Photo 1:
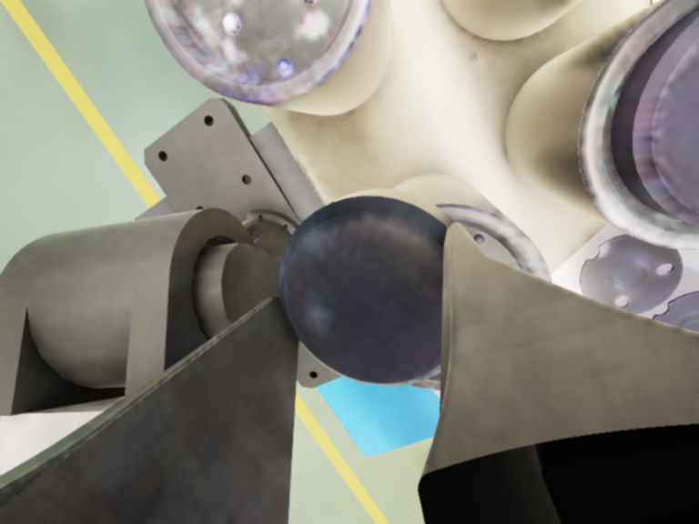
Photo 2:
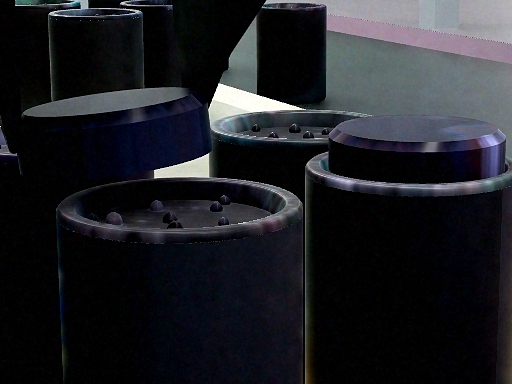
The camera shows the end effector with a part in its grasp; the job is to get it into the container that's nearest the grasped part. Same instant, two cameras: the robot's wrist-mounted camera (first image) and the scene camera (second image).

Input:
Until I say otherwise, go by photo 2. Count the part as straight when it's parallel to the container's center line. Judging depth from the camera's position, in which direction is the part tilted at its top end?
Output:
Away from the camera's position
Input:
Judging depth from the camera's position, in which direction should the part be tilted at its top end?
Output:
Toward the camera's position
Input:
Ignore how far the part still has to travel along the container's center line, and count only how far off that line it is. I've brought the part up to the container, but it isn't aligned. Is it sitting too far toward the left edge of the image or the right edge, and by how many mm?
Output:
The left edge, 18.3 mm
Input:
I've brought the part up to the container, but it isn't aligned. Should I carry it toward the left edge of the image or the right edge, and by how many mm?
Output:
The right edge, 18.3 mm
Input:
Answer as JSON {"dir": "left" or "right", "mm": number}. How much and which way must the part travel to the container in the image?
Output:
{"dir": "right", "mm": 18.3}
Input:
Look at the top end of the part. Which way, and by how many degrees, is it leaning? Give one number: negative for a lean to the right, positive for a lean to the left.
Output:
+6°
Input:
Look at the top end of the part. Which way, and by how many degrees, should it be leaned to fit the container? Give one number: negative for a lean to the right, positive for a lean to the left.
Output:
-6°
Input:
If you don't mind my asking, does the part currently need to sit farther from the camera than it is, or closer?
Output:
closer
